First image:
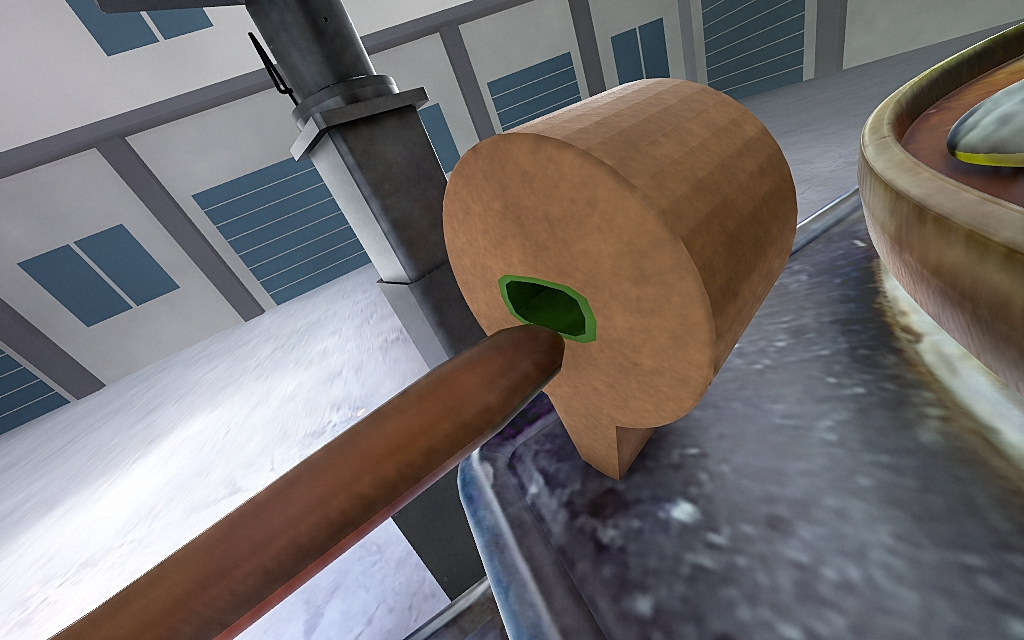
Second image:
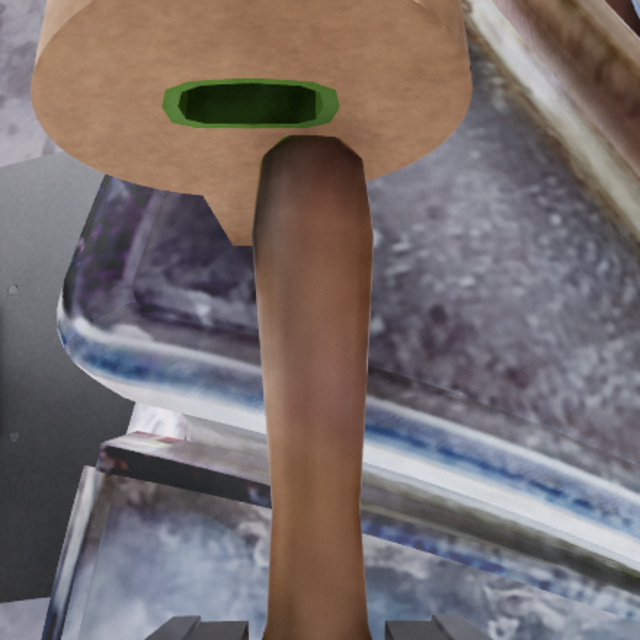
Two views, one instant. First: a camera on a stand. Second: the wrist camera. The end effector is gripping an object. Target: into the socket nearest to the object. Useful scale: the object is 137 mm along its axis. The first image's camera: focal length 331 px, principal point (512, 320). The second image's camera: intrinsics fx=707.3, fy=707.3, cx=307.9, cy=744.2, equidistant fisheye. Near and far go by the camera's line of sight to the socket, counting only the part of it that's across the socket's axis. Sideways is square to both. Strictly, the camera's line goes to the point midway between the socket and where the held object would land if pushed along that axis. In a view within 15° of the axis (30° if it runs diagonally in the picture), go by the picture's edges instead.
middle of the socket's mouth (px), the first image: (542, 307)
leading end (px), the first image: (547, 334)
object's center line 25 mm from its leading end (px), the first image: (450, 406)
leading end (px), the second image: (311, 139)
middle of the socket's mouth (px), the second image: (251, 104)
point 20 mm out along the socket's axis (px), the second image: (249, 189)
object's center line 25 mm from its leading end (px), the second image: (313, 250)
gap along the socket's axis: 9.5 mm
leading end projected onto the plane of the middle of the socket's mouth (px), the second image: (311, 100)
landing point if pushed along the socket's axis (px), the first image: (575, 309)
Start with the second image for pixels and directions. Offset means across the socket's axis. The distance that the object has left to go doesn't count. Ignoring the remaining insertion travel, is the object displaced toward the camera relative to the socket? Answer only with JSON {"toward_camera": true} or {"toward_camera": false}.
{"toward_camera": true}
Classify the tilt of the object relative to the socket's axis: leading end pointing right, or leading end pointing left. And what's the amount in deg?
0°
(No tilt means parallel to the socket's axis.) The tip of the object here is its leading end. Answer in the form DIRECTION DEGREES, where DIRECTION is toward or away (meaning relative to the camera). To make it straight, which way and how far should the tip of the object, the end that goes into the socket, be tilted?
toward 5
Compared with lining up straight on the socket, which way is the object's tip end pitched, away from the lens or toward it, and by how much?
Away from the lens, 5°
